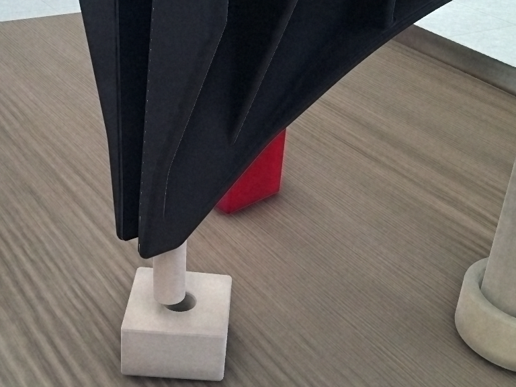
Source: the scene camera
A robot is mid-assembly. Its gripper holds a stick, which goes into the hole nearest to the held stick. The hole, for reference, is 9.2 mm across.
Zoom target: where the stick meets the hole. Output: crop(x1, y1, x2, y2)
crop(110, 240, 230, 360)
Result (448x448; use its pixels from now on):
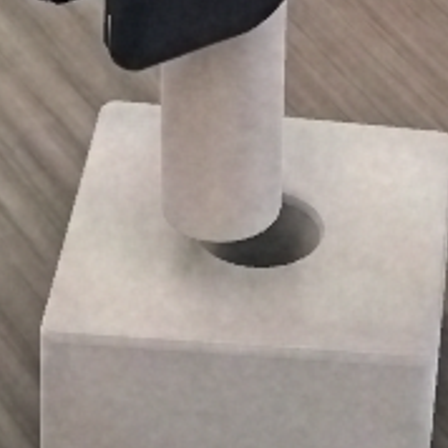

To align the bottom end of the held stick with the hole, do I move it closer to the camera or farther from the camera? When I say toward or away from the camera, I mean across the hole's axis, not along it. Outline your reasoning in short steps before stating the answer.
Leading end at (220, 207), hole at (259, 224)
Gap along the axis ≈ 3.5 mm
Pushed straight in, it lands at (219, 245)
Its miss has a component of 21.5 px closer to the camera
Scale that way ≈ 7.95 px/mm
Offset = 21.5 / 7.95 = 2.7 mm
So: Farther

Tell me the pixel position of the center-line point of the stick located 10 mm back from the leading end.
(222, 99)

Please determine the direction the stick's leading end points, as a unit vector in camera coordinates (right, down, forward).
[-0.06, 0.86, 0.50]

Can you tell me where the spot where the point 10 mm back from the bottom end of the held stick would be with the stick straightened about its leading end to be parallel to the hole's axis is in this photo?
(225, 98)
